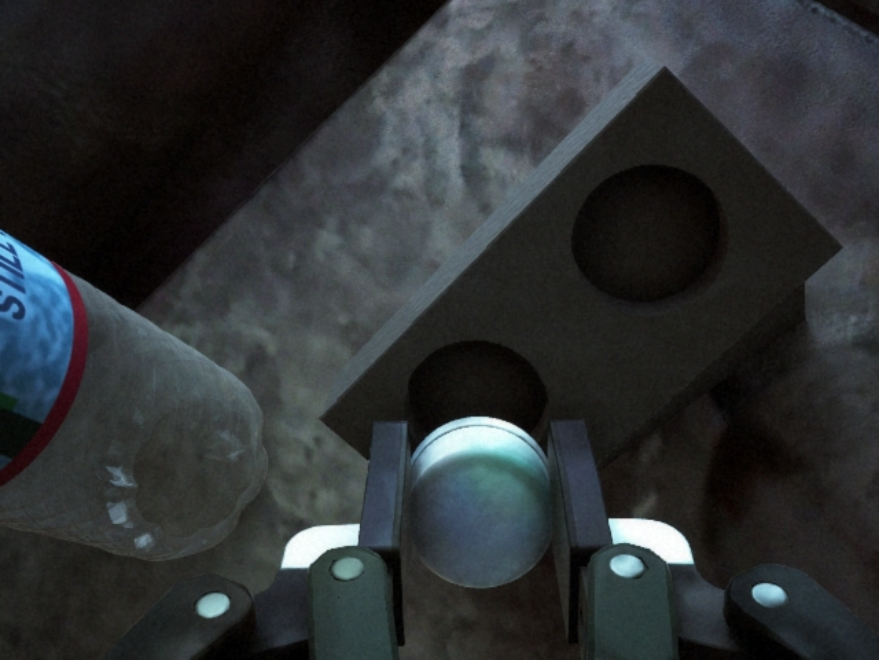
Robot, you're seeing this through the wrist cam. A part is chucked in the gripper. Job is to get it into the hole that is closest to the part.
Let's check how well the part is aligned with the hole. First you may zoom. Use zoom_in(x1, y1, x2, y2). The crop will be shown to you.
zoom_in(270, 310, 620, 660)
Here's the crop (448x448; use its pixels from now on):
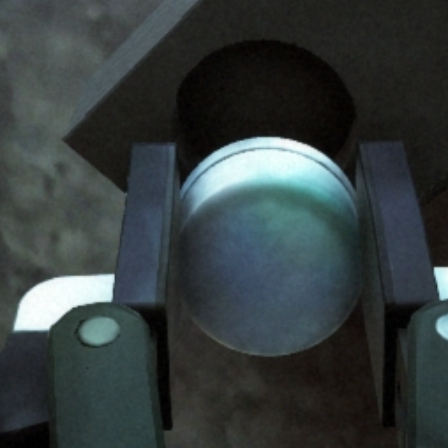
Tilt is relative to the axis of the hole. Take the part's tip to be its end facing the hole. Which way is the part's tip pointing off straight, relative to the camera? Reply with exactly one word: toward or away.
away
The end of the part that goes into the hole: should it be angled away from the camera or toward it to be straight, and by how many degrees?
Toward the camera, 7°
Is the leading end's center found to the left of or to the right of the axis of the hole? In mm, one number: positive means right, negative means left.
1.9
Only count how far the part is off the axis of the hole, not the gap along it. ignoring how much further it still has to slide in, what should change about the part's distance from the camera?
make it closer
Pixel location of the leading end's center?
(267, 227)
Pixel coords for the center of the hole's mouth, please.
(263, 126)
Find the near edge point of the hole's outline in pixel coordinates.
(270, 39)
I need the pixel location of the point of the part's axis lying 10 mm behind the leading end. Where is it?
(270, 252)
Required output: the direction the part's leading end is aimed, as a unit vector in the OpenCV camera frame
[0.00, -0.21, 0.98]
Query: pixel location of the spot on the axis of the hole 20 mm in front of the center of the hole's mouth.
(258, 182)
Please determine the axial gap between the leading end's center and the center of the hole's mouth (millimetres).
14.1 mm
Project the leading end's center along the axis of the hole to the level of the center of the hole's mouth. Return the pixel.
(270, 185)
